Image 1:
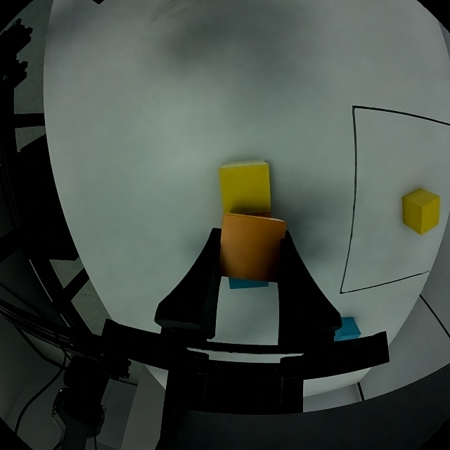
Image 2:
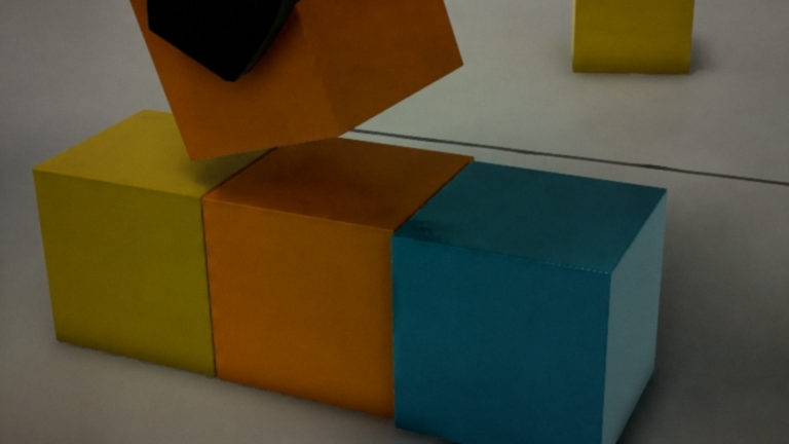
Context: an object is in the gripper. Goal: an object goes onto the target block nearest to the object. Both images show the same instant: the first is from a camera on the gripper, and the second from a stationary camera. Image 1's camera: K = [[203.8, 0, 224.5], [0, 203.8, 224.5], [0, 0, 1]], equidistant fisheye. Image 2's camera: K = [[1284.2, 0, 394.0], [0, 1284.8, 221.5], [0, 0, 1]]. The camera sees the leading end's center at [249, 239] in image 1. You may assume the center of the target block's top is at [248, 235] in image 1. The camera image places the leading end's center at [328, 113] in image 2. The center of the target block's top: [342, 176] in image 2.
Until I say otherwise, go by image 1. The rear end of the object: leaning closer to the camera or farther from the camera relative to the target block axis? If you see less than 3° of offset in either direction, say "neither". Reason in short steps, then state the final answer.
Leading end at [249, 239]
30 mm back along its center line: [250, 246]
If it were straight, that would be at [251, 260]
The difference has a component of 12.2 px closer to the camera
At about 1.25 px/mm, that's 12.2 / 1.25 = 9.8 mm
Its rear end leans asin(9.8 / 30) = 19° that way, so its leading end points farther from the camera
Answer: Closer
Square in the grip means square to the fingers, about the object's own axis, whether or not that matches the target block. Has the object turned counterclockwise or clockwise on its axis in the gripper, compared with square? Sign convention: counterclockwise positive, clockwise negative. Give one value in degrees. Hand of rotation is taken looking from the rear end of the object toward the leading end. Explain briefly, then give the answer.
Across its leading end, its midline runs from [224, 237] to [273, 242]
Square in the fingers, that would run from [224, 239] to [273, 240]
So it's rolled about 5° clockwise
Answer: -5
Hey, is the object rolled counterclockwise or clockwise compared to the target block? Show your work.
Across its leading end, its midline runs from [224, 237] to [273, 242]
Matched to the target block, that would run from [224, 241] to [273, 237]
So it's rolled about 12° clockwise
Answer: Clockwise
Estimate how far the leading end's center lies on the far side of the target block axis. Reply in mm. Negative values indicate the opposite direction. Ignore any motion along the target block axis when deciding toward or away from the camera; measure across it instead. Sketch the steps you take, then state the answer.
Image 1: leading end at [249, 239], target block at [248, 235]
Image 2: leading end at [328, 113], target block at [342, 176]
Let g be the gap along the axis, d the offset away from image 1's camera, and s the offset to the right in image 1
s ≈ -0.2 mm
In image 1 it looks 3.5 mm out along the axis: 0.45 g + 0.89 d = 3.5
In image 2 it looks 12.3 mm out along the axis: 0.93 g - 0.15 d + 0.34 s = 12.3
Solving: g = 12.9 mm, d = -2.6 mm
Answer: -2.6
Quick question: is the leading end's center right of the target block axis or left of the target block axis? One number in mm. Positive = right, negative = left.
-0.2
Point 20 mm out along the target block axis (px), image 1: [250, 247]
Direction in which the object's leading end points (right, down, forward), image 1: [0.08, -0.08, 0.99]
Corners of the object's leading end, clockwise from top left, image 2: [189, 161], [317, 94], [464, 65], [340, 136]
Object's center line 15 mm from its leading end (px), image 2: [302, 39]
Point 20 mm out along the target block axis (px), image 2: [339, 78]
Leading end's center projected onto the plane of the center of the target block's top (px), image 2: [330, 174]
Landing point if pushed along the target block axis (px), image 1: [248, 233]
